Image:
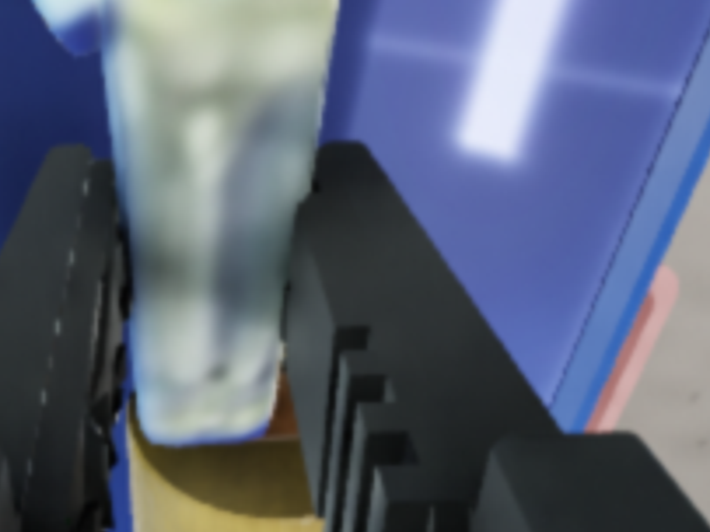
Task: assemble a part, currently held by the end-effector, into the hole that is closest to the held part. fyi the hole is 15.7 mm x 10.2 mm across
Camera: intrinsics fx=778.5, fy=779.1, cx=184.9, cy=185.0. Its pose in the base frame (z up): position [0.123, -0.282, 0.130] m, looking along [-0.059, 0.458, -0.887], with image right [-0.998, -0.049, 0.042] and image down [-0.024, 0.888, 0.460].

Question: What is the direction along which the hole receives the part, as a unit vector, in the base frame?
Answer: [-0.06, 1.00, 0.00]

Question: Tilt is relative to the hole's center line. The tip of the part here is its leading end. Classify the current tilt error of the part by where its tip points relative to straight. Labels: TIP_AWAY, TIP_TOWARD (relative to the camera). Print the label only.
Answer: TIP_AWAY

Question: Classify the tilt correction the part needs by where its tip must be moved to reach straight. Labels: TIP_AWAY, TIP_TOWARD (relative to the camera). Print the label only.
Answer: TIP_TOWARD

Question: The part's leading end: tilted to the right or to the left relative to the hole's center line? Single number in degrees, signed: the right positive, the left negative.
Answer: -1

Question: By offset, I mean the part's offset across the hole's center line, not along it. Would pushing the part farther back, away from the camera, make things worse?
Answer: No

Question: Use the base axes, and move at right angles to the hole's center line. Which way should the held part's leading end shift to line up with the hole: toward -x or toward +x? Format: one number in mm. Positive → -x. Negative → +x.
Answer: 7.5

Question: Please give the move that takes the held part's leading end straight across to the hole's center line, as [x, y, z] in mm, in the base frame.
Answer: [-7.5, -0.5, -2.7]
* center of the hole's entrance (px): (265, 404)
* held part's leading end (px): (203, 415)
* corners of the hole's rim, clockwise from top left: (196, 378), (321, 371), (341, 432), (203, 439)
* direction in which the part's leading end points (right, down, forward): [0.01, 0.69, 0.72]
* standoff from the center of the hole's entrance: 1.1 mm
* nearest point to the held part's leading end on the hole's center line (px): (266, 396)
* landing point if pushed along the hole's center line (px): (203, 423)
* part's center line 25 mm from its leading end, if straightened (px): (203, 227)
